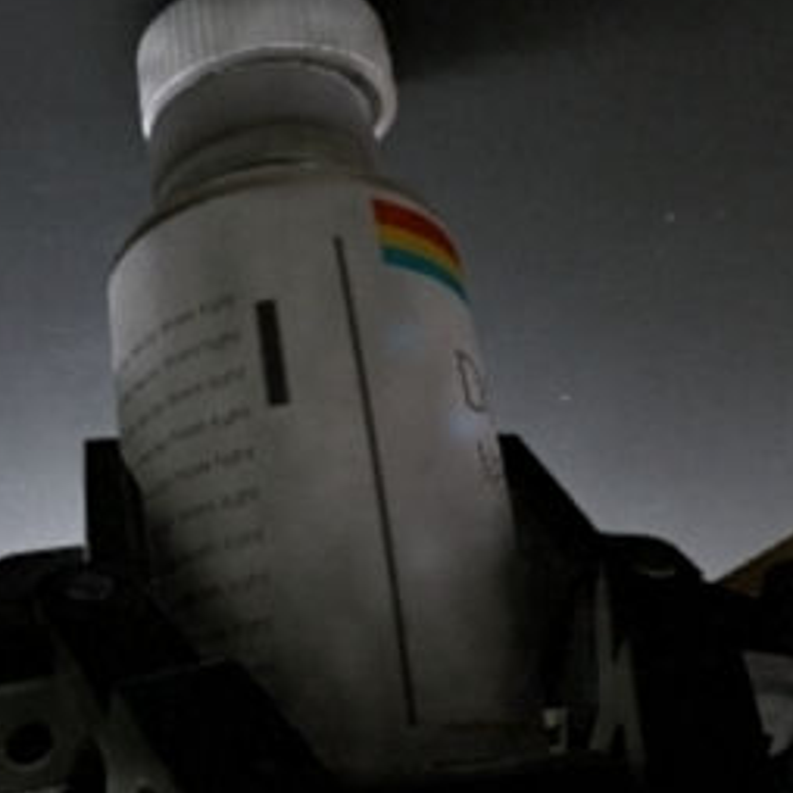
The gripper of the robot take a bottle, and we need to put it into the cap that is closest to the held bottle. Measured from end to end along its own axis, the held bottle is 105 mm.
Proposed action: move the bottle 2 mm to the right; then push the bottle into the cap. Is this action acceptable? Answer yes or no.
No. Tilt the bottle's tail end 5.7° further from the camera, pivoting on its leading end. Then make that move, and slide it straight in.
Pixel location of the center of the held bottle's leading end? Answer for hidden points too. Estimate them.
x=260, y=136
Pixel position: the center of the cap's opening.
x=271, y=121
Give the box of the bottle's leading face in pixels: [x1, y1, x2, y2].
[148, 62, 371, 201]
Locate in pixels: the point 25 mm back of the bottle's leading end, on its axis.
x=282, y=274
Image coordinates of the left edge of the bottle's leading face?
x=149, y=154
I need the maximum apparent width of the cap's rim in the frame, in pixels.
224
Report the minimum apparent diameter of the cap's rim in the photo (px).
120
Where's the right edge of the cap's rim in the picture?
x=382, y=106
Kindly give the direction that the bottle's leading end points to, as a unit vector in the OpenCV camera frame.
[-0.05, -0.91, 0.42]
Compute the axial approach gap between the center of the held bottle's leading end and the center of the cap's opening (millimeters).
3
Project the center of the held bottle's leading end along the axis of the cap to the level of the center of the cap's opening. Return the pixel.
x=258, y=121
